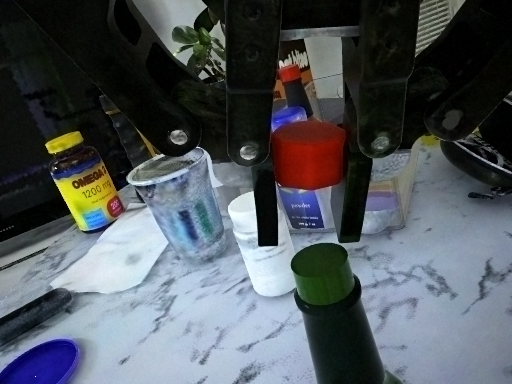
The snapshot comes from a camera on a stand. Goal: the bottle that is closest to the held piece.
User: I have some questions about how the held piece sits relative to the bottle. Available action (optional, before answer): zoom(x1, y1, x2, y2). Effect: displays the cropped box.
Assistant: zoom(210, 50, 450, 290)
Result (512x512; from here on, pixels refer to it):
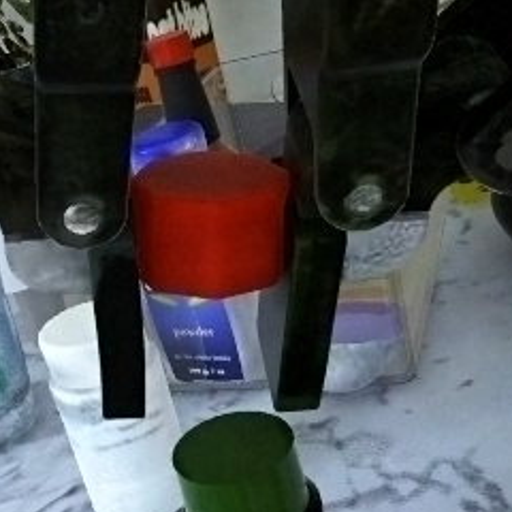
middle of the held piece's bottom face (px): (208, 264)
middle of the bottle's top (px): (231, 446)
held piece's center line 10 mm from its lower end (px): (208, 202)
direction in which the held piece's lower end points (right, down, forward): [0.06, 0.89, 0.45]
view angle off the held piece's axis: 65 degrees
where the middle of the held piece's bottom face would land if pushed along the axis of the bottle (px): (251, 424)
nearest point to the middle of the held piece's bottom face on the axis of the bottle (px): (185, 282)
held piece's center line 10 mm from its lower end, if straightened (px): (192, 204)
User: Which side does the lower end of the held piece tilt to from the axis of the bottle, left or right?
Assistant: left
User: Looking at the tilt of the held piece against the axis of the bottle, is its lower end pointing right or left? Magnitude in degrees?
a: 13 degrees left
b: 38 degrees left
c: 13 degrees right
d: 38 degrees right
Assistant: a
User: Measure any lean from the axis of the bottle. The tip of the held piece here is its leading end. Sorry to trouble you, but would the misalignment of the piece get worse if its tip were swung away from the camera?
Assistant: Yes
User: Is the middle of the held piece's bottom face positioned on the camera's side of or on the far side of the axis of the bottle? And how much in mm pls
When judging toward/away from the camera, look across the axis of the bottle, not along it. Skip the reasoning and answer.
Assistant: 4.7 mm to the far side
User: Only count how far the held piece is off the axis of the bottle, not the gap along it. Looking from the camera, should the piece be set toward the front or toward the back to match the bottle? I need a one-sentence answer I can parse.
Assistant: It should be set toward the front.
